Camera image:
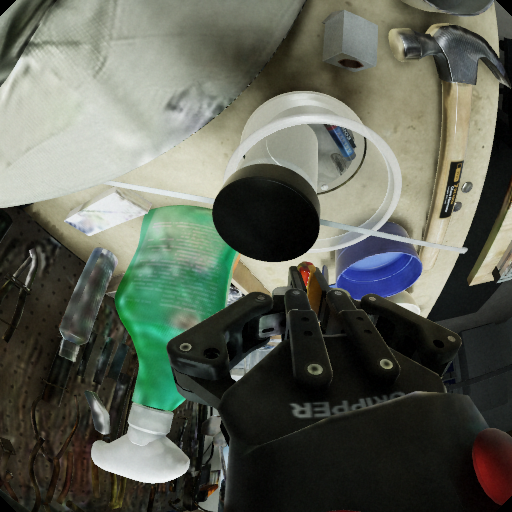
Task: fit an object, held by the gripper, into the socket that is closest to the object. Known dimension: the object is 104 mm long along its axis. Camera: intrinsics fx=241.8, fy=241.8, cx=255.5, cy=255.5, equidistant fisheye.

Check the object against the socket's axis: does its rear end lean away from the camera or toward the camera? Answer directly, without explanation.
Away
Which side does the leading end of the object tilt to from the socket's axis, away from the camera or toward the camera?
Toward
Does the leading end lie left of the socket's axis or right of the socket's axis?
Left
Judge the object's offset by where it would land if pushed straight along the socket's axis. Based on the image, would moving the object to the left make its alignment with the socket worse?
Yes
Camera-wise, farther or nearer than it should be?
Nearer
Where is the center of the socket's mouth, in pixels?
(350, 63)
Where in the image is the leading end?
(307, 265)
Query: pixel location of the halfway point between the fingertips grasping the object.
(302, 279)
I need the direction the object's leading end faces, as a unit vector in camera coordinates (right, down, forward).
[0.04, -0.82, -0.57]
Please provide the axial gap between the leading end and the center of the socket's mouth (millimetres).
128 mm
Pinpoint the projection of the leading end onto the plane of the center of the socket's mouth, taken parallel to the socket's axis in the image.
(338, 58)
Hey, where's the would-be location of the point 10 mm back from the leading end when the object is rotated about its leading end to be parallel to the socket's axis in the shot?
(304, 278)
